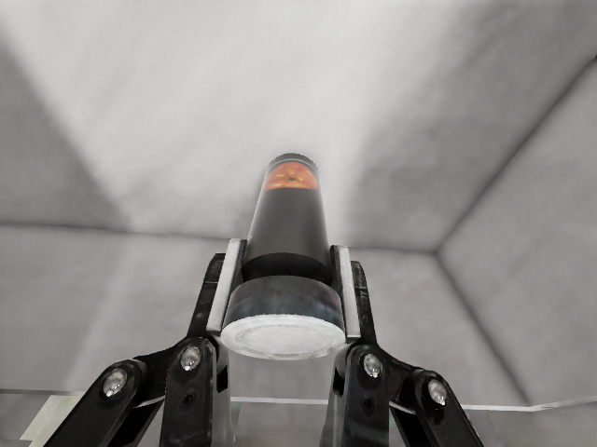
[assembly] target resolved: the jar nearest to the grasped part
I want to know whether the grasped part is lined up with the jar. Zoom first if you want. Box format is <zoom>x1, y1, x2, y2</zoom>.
<zoom>210, 210, 390, 390</zoom>
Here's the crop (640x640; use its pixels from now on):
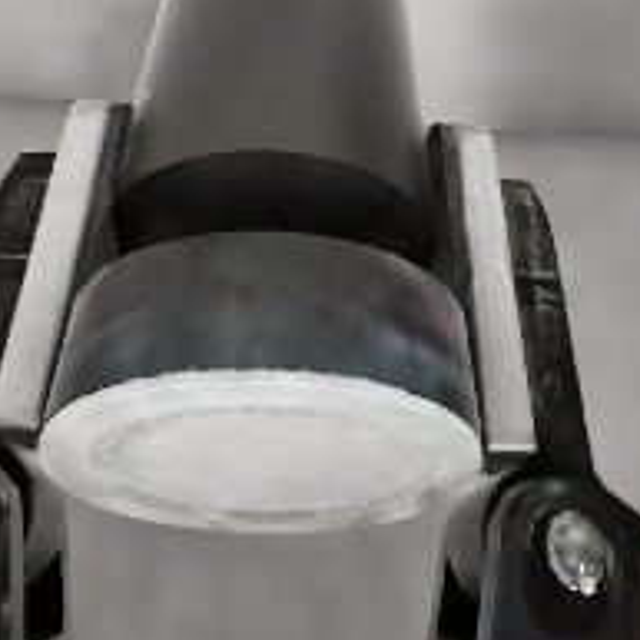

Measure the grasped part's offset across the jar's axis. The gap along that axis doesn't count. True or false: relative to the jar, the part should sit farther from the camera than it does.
True

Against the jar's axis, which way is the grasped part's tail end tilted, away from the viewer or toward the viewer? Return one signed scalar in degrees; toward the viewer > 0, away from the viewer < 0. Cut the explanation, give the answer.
-1

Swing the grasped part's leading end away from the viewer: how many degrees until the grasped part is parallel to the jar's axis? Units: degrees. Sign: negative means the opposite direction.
+1

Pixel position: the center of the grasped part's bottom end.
[269, 338]

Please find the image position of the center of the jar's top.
[269, 259]

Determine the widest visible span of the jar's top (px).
341

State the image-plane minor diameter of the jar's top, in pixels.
189

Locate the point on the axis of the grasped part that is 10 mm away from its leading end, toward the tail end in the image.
[264, 441]

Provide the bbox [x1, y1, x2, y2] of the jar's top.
[97, 150, 438, 339]

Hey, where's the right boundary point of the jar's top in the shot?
[438, 269]

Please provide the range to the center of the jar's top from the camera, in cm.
9.1 cm

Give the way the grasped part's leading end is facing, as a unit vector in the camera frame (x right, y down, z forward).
[0.00, -0.68, 0.73]

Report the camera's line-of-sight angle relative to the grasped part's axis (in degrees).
65

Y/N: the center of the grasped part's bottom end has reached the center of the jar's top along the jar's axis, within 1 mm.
no

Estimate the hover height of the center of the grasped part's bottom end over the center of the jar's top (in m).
0.0113

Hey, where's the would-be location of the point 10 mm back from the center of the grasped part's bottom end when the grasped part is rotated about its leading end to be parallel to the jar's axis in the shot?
[263, 440]

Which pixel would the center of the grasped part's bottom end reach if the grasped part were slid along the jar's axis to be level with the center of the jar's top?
[275, 244]

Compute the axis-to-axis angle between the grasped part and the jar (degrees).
1
